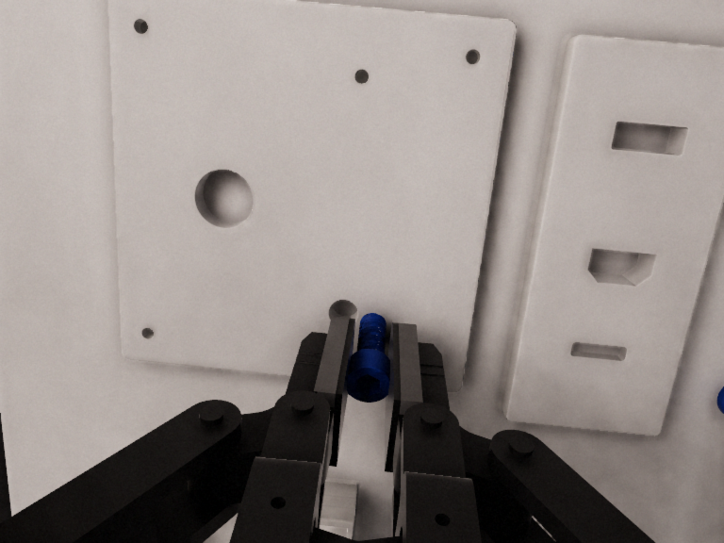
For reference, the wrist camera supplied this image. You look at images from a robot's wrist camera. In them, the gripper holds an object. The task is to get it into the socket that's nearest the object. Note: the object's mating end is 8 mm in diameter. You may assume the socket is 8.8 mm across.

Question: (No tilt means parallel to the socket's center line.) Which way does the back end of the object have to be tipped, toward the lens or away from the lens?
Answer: Toward the lens
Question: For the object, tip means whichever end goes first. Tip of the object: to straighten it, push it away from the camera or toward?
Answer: Away
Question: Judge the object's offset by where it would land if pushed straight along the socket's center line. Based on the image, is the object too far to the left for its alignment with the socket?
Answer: No
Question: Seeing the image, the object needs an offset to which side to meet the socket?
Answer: The left
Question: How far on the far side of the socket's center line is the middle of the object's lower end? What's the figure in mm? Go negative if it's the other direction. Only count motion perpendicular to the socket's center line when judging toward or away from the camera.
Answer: 1
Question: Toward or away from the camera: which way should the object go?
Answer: Toward the camera
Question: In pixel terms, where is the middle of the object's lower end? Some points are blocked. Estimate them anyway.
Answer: (373, 322)
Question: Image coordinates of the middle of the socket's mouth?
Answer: (343, 313)
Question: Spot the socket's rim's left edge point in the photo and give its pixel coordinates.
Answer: (329, 311)
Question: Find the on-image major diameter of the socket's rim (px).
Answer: 29
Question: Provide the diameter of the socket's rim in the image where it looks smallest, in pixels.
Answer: 27
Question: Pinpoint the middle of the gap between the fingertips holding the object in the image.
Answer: (369, 361)
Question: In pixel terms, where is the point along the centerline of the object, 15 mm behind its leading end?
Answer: (370, 353)
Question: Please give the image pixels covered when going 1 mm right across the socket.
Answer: 3.2
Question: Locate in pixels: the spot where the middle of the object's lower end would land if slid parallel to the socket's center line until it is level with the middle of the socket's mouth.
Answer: (373, 320)
